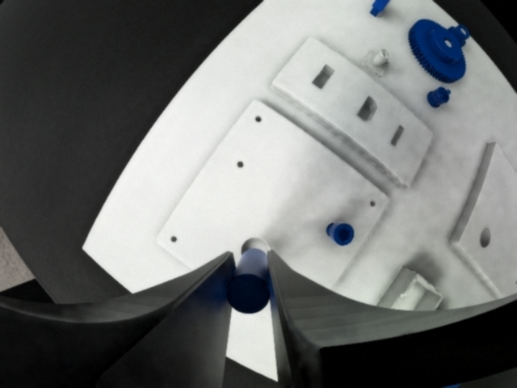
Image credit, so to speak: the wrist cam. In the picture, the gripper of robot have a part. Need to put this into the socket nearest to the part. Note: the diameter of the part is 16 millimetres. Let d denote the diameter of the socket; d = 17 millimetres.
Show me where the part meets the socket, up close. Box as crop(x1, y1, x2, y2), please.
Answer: crop(200, 200, 300, 300)
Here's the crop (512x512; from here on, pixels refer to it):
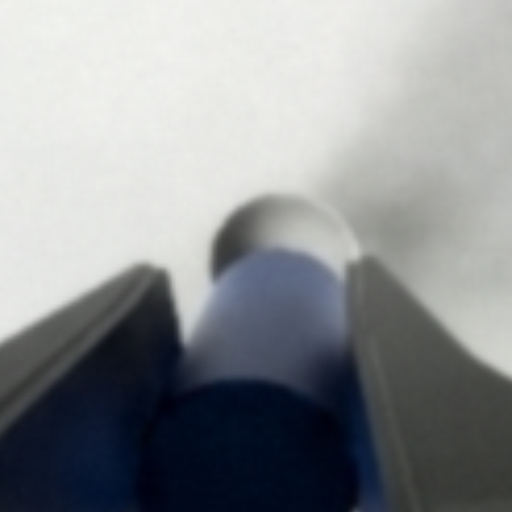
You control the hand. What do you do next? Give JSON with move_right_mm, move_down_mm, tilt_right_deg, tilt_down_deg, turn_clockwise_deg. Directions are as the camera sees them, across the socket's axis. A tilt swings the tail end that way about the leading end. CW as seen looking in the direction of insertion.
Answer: {"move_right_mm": 0.7, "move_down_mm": -3.0, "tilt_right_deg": 3, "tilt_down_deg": 1, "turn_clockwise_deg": 0}
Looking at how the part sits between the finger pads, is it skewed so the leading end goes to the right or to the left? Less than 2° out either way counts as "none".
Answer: none
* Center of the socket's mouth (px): (284, 265)
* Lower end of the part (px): (279, 320)
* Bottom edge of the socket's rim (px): (284, 335)
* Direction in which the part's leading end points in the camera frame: [0.03, 0.03, 1.00]
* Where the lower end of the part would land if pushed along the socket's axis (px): (278, 289)
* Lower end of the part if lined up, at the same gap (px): (286, 293)
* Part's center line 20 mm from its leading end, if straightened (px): (281, 377)
